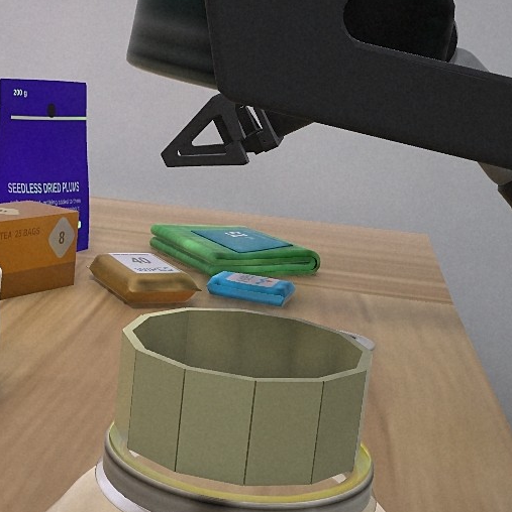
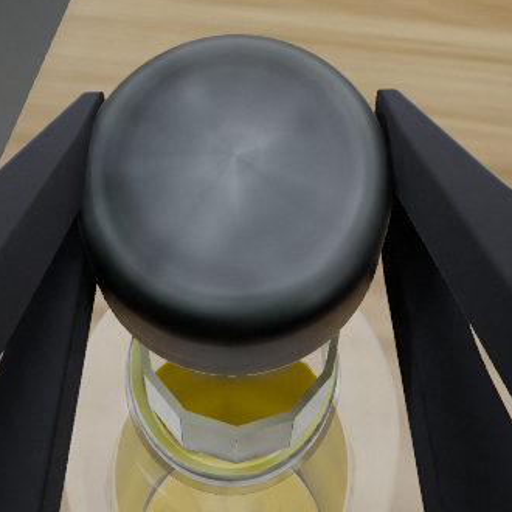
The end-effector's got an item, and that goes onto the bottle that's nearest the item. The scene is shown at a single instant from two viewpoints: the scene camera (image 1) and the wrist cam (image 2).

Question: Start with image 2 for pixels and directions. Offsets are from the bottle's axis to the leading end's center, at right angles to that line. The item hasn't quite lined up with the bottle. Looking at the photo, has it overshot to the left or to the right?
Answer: It has overshot to the left.
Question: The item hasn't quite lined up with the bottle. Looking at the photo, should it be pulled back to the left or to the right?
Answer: It should be pulled back to the right.
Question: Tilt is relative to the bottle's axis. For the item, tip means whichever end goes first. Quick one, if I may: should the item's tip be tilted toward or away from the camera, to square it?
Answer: Toward
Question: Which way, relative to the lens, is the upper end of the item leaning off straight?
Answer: Toward the lens
